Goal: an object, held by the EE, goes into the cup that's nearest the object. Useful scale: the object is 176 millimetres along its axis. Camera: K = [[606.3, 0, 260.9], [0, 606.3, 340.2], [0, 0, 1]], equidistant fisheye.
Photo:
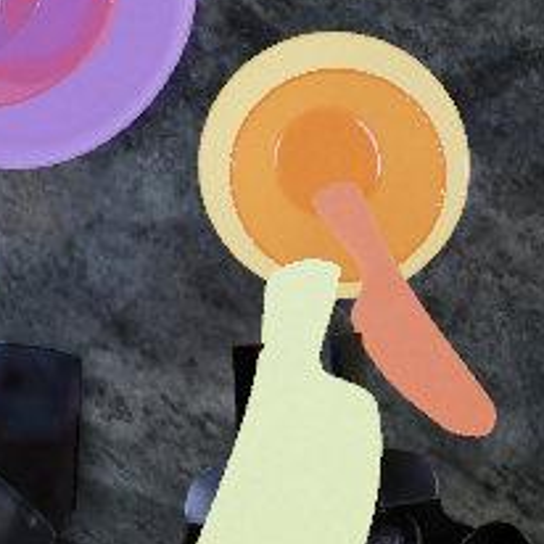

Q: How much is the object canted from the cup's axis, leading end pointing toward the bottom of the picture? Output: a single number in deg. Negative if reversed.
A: 0
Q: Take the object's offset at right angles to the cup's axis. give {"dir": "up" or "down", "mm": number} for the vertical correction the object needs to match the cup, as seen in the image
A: {"dir": "up", "mm": 28.4}
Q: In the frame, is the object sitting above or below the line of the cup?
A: Below
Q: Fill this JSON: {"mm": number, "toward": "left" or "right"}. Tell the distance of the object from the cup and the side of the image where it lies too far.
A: {"mm": 11.0, "toward": "left"}
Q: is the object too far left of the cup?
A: yes
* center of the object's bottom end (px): (306, 264)
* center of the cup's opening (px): (339, 177)
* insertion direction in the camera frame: [0.05, -0.35, 0.94]
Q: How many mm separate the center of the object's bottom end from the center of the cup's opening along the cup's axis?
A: Hard to tell when looking along the axis: probably 0 to 18 mm. A look from the side would help.
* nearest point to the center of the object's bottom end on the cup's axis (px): (341, 180)
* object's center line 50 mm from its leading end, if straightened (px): (310, 308)
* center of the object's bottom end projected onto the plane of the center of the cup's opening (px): (306, 256)
